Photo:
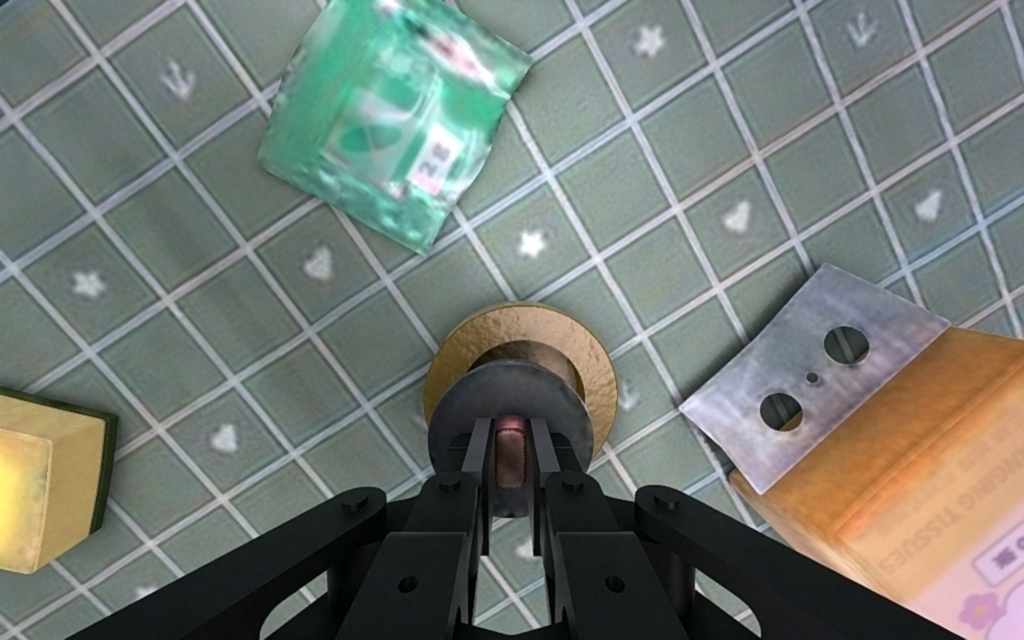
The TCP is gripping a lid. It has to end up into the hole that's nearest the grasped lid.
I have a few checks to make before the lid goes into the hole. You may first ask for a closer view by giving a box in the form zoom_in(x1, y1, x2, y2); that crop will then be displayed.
zoom_in(360, 270, 680, 590)
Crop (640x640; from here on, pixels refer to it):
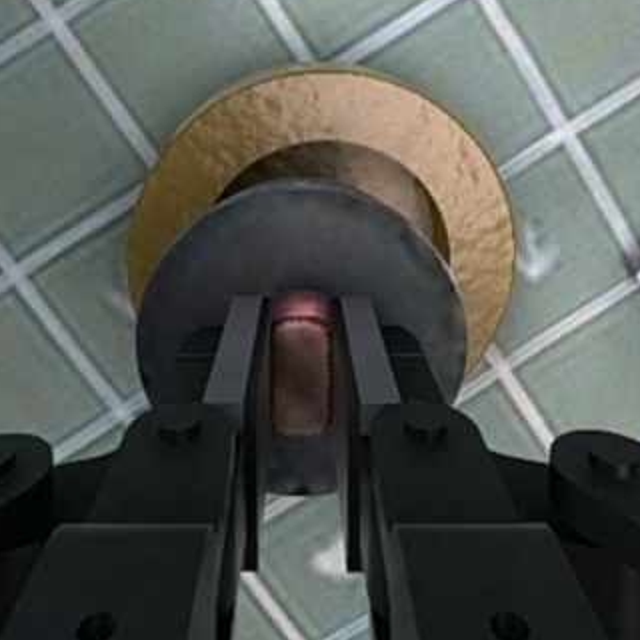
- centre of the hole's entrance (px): (324, 264)
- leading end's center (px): (301, 305)
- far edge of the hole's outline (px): (345, 380)
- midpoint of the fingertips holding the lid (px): (301, 369)
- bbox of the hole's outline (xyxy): [197, 140, 450, 381]
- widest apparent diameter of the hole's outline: 254 px
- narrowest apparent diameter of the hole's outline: 240 px
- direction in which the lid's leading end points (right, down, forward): [0.00, -0.16, 0.99]
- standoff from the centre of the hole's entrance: 24 mm
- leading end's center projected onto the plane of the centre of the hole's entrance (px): (296, 260)
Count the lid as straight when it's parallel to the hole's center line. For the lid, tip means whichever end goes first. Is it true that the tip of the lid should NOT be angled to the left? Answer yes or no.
no
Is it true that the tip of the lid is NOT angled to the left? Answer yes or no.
yes
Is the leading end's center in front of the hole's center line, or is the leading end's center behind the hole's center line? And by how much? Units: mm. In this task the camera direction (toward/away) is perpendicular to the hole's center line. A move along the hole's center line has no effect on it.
in front, 2 mm
